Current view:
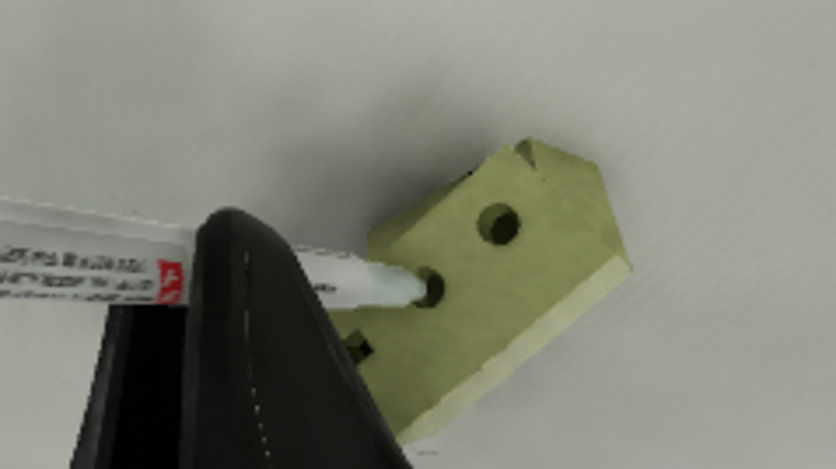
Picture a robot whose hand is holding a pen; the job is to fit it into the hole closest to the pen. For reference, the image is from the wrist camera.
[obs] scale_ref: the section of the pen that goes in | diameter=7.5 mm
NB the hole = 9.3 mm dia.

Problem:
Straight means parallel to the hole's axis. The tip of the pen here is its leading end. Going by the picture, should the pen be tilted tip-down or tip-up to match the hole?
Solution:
tip-down
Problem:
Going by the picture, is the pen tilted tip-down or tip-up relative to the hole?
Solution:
tip-up
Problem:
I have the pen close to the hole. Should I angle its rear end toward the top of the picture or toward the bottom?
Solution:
Top
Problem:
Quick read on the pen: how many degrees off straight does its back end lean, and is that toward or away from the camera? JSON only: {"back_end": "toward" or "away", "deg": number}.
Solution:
{"back_end": "away", "deg": 6}
